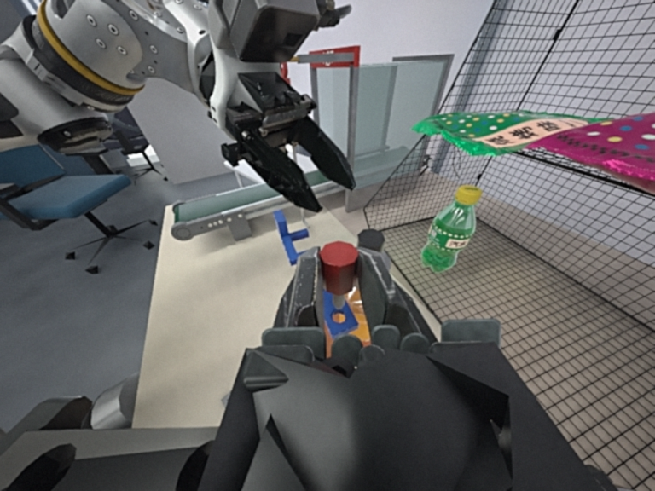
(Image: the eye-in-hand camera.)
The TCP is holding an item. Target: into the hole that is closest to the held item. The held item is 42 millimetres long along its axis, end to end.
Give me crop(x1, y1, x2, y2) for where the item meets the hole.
crop(270, 230, 370, 330)
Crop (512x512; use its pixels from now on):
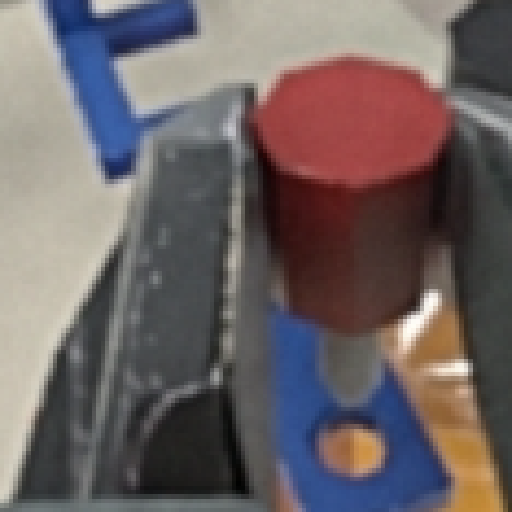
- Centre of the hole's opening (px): (352, 437)
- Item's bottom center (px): (350, 391)
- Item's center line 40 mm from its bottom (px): (352, 130)
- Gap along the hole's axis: 11 mm
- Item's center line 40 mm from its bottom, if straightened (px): (352, 155)
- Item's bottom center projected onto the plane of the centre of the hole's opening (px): (350, 439)
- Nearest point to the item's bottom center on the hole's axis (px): (352, 390)

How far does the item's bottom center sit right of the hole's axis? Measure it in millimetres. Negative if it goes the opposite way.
0

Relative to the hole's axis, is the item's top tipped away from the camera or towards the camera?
Away
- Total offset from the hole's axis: 0 mm
